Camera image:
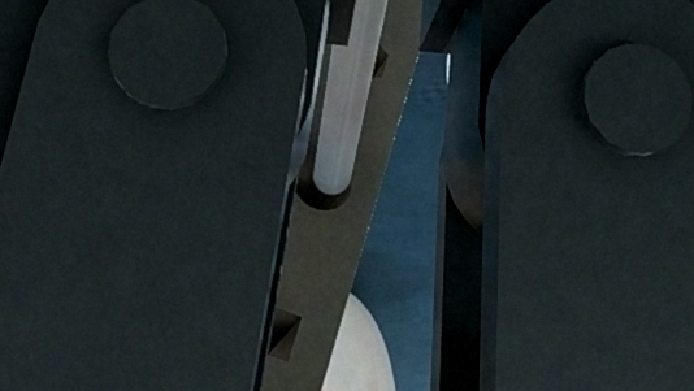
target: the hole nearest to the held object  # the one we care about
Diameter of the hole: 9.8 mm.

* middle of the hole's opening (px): (322, 181)
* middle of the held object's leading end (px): (331, 178)
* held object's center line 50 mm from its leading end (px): (358, 25)
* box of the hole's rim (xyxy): [292, 153, 351, 210]
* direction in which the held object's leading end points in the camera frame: [-0.15, 0.53, 0.83]
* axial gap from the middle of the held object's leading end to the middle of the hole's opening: 2 mm
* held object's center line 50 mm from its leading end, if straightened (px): (451, 16)
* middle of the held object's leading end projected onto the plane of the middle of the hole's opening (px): (327, 184)

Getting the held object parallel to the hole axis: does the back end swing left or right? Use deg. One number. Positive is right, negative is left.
13

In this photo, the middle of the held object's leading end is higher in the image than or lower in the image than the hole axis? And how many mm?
0 mm

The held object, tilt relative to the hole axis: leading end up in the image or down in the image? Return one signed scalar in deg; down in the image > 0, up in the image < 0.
-4

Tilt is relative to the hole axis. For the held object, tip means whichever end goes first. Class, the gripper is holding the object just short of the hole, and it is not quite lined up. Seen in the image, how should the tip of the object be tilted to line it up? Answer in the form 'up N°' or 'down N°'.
down 4°
